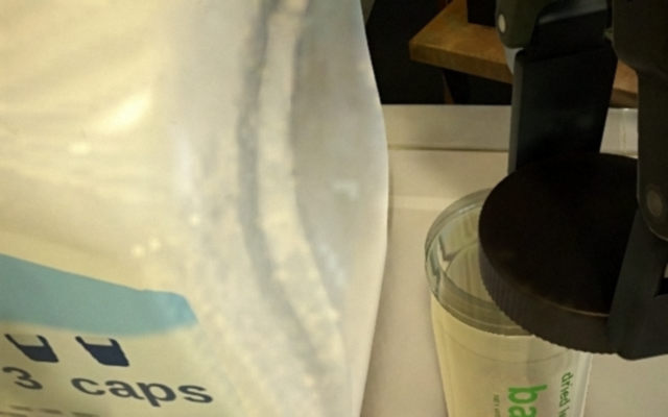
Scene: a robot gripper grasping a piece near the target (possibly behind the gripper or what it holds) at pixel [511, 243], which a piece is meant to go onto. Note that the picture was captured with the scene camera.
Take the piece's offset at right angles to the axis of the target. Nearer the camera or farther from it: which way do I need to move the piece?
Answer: Farther from it.

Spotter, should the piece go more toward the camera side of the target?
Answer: No

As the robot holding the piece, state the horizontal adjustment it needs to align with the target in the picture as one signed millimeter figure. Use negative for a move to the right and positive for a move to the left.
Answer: +18 mm

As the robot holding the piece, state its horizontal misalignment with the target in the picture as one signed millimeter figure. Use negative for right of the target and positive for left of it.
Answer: -18 mm

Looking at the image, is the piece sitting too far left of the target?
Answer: No
